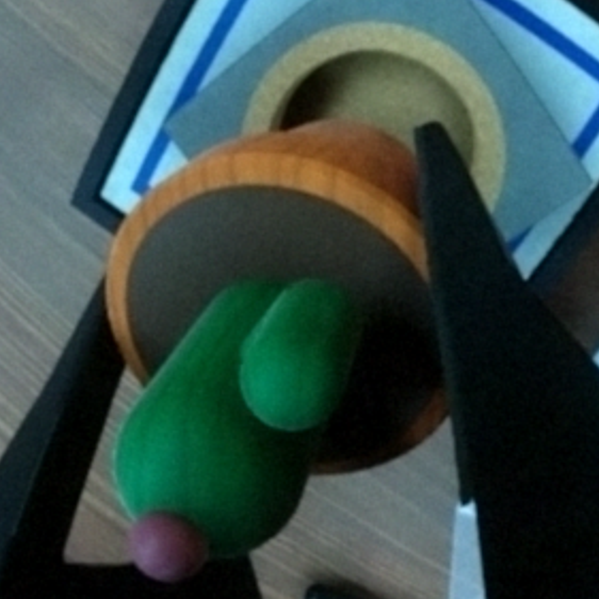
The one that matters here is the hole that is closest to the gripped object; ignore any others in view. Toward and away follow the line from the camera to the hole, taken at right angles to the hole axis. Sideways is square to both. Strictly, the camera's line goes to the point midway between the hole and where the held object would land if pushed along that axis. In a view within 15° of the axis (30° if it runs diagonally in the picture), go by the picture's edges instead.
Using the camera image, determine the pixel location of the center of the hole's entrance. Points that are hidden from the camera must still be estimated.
(371, 158)
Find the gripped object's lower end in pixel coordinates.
(341, 211)
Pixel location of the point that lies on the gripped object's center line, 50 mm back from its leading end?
(284, 323)
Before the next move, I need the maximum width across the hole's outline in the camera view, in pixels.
214 px
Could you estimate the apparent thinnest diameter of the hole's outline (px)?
208 px
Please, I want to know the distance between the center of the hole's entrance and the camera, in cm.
13.7 cm
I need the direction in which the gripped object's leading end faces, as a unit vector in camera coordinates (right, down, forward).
[0.20, -0.31, 0.93]
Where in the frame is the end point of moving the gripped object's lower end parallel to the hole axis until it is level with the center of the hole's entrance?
(344, 205)
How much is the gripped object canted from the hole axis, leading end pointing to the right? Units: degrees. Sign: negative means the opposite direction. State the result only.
1
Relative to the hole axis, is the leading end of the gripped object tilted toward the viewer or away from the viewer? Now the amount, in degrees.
toward, 5°
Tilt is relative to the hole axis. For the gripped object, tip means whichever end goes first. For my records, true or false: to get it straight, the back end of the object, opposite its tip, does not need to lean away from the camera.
True
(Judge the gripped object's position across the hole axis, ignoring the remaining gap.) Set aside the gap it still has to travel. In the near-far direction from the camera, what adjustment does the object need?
Move it nearer the camera.
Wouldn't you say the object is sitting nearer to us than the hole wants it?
No
